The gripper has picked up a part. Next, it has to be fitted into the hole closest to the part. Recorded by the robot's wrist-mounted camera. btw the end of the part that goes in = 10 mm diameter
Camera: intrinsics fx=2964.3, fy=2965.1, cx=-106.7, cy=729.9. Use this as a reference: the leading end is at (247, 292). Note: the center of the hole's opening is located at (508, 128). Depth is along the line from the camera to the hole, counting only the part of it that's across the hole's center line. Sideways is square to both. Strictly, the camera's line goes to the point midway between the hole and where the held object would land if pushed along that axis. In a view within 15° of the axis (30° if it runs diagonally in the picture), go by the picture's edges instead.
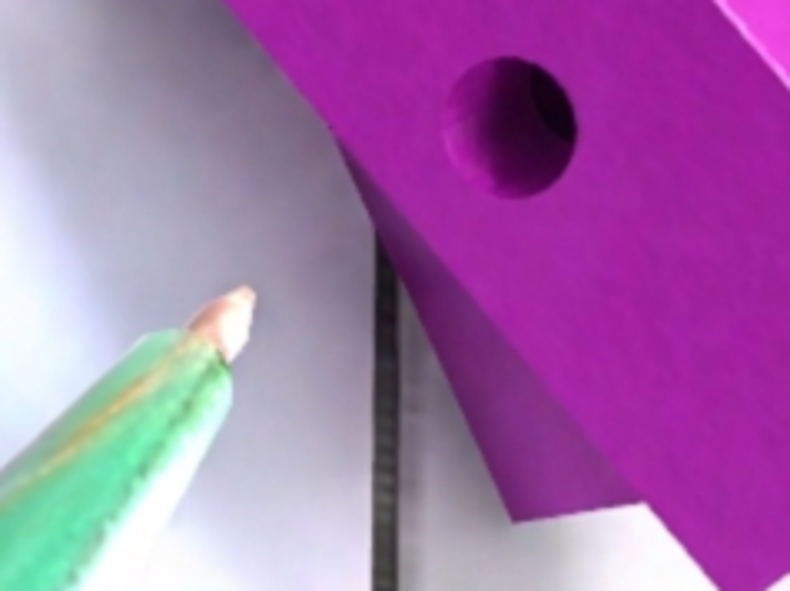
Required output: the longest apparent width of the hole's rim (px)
145
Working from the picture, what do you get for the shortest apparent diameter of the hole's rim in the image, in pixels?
132
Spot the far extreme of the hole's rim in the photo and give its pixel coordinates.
(451, 161)
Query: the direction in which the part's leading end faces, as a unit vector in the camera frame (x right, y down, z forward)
[0.55, -0.70, 0.46]
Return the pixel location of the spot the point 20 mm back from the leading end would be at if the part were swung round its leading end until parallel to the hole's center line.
(107, 372)
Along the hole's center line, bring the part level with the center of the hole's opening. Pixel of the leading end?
(471, 165)
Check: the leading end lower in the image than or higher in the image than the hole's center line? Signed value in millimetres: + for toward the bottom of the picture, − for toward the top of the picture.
1
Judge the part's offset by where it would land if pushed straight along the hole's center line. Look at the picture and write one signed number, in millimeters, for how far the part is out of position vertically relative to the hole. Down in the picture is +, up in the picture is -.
+1 mm
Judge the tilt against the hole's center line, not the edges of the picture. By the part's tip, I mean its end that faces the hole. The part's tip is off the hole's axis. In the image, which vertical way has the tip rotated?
Up
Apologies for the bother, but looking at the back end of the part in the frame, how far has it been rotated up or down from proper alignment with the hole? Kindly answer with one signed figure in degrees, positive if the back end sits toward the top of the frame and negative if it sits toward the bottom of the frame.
-18°
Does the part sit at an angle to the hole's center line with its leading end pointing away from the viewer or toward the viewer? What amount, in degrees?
17 degrees toward
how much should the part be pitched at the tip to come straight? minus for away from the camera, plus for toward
-17°
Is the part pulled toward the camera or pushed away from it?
pushed
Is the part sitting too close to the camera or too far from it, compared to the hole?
Too far
